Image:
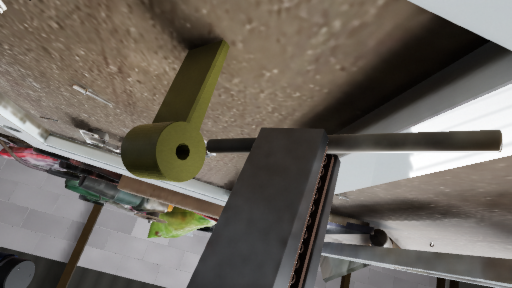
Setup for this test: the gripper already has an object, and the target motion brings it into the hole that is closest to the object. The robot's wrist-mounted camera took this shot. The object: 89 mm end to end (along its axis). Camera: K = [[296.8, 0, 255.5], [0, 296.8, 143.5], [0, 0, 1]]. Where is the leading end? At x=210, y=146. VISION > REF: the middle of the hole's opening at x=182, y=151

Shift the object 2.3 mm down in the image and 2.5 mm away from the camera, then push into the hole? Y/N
No. That move goes the wrong way. Swing the object's tail end 8° toward the camera, pivoting on its leading end. Move the object 2.3 mm down in the image and 2.5 mm toward the camera. Then guide it straight in.
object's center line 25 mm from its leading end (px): x=265, y=145
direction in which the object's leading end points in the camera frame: [-0.85, 0.02, 0.52]
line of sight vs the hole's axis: 37°
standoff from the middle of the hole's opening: 14.1 mm
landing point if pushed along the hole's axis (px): x=187, y=146
